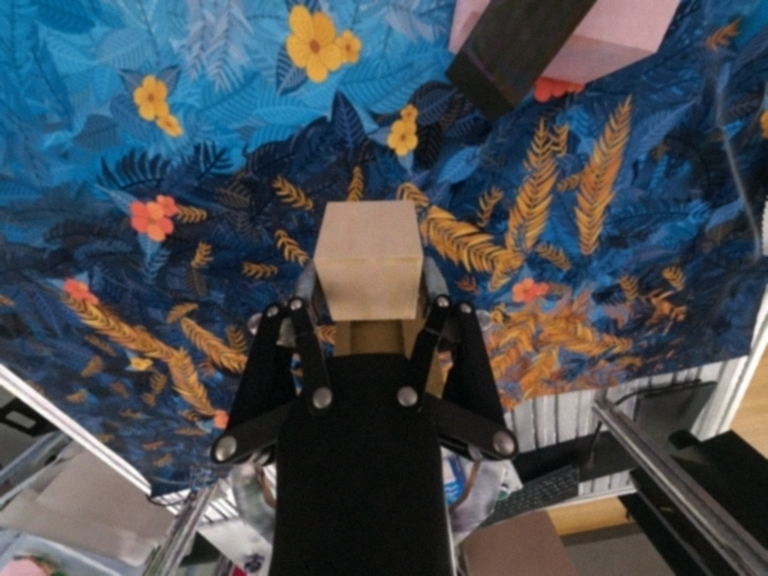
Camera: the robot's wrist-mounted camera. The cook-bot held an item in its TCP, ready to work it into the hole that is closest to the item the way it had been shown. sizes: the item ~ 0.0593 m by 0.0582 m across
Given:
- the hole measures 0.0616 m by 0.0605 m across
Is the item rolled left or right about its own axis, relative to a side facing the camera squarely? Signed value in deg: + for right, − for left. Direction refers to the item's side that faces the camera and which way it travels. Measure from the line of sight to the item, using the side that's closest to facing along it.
-4
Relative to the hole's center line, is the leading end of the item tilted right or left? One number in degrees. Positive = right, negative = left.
0
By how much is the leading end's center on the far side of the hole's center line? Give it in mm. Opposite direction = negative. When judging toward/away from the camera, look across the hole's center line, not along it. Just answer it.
-5.9
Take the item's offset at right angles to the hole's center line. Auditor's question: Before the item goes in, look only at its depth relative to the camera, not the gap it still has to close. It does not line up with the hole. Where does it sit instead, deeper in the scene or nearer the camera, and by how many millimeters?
Nearer the camera, 5.9 mm
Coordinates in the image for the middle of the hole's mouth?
(376, 340)
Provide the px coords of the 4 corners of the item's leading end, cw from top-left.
(340, 264), (408, 263), (414, 319), (332, 321)
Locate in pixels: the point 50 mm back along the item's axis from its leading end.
(370, 238)
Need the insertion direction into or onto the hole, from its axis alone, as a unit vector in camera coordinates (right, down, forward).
[0.01, 0.65, 0.76]
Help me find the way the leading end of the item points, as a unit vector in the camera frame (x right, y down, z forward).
[0.02, 0.65, 0.76]
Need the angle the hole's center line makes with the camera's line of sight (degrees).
29°
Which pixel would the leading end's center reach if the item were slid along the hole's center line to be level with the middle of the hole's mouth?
(377, 345)
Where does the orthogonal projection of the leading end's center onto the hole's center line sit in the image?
(372, 283)
